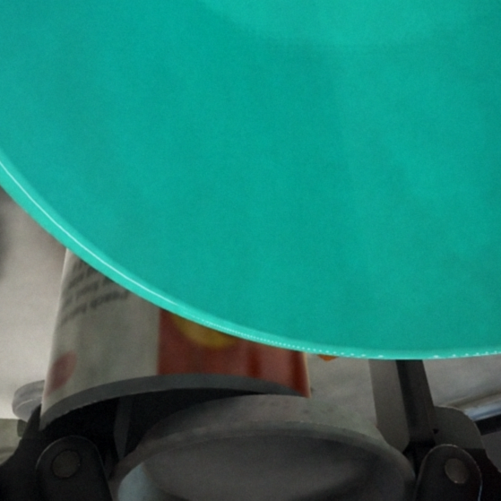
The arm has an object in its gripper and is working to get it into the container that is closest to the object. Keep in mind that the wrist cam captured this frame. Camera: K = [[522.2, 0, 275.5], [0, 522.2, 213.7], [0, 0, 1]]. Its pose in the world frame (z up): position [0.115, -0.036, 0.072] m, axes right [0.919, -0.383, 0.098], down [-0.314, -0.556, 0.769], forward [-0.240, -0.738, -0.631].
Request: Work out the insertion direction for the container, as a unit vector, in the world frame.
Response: [0.00, 0.00, -1.00]

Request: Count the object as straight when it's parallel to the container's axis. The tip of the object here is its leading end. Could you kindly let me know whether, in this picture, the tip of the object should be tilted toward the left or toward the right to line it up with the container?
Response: The tip should be tilted toward the left.

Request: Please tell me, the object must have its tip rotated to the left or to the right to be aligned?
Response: To the left.

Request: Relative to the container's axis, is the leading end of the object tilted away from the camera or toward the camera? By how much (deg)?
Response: away, 9°

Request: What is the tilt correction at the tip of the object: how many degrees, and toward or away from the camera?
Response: 9° toward the camera

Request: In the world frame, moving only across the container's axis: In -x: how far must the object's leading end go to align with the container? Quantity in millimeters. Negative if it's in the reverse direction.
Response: 16.9

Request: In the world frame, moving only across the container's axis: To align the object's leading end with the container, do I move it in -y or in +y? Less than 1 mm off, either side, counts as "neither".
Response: +y

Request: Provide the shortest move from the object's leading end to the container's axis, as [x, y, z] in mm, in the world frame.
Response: [-16.9, 7.4, 0.0]

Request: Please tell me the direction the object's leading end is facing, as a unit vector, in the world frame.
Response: [0.00, -0.17, -0.98]

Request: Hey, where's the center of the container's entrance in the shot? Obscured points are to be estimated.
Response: (181, 439)

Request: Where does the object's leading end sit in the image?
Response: (262, 458)

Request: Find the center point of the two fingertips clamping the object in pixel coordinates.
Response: (260, 299)

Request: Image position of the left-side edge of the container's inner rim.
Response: (45, 450)

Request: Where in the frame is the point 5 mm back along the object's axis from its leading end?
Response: (262, 480)

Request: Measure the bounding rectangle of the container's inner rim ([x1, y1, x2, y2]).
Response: [42, 389, 309, 474]

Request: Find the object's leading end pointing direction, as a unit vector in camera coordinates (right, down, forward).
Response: [-0.03, -0.66, 0.75]

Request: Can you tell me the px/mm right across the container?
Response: 4.4

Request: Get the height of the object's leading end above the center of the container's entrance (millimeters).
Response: 5.8 mm

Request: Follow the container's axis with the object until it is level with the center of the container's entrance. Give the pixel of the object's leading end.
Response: (260, 431)

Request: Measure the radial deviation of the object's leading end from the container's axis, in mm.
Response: 18.4 mm

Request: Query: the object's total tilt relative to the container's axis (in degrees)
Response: 10°
